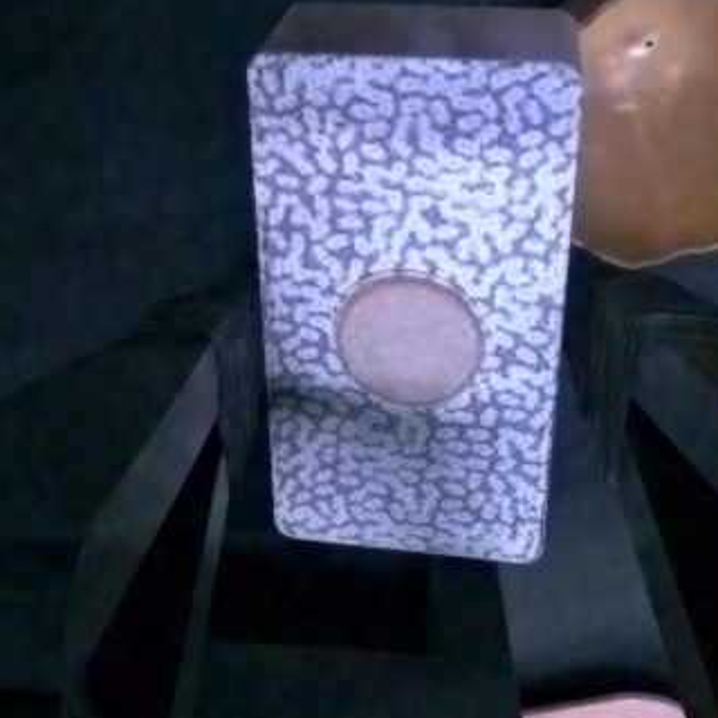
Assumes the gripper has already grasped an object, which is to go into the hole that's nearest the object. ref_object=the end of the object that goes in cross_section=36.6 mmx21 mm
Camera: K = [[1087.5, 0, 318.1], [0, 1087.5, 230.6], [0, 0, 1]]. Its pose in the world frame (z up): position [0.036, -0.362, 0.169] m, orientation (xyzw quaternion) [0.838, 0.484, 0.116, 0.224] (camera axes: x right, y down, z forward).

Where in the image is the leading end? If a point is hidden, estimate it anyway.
[412, 501]

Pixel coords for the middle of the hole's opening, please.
[319, 588]

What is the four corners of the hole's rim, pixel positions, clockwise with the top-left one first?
[205, 528], [435, 543], [446, 655], [188, 638]

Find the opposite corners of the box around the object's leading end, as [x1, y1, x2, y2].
[276, 443, 538, 568]

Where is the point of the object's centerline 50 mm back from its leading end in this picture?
[419, 190]

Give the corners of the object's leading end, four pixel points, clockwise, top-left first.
[304, 443], [538, 465], [538, 568], [276, 539]

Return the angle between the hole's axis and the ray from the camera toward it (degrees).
43°

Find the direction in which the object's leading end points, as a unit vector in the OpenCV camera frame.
[0.02, 0.88, 0.47]

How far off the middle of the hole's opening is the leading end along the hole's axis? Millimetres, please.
20.0 mm

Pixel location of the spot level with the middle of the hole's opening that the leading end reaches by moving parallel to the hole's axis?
[398, 598]

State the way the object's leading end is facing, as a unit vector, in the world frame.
[0.88, -0.48, 0.02]

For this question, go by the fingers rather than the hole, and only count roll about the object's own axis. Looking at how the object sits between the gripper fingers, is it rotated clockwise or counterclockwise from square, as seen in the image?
Clockwise

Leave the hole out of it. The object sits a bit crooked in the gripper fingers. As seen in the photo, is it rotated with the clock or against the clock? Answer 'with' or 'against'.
with

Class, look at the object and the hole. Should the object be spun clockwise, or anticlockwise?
anticlockwise

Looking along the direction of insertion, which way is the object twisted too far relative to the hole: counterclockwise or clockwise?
clockwise

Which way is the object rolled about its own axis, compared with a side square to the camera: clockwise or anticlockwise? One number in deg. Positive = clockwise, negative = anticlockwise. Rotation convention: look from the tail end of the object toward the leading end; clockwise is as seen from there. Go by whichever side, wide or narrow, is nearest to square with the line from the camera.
5

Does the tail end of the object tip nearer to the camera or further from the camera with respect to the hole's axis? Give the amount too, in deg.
further, 1°

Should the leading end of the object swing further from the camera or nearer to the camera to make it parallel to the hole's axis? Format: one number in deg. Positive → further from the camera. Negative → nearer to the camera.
1

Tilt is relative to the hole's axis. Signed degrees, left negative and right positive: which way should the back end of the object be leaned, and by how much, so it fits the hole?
+6°

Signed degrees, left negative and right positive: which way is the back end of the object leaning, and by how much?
-6°

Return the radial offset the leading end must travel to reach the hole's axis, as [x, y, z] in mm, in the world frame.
[-6.8, -10.0, -1.0]

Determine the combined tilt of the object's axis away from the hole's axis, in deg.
6°
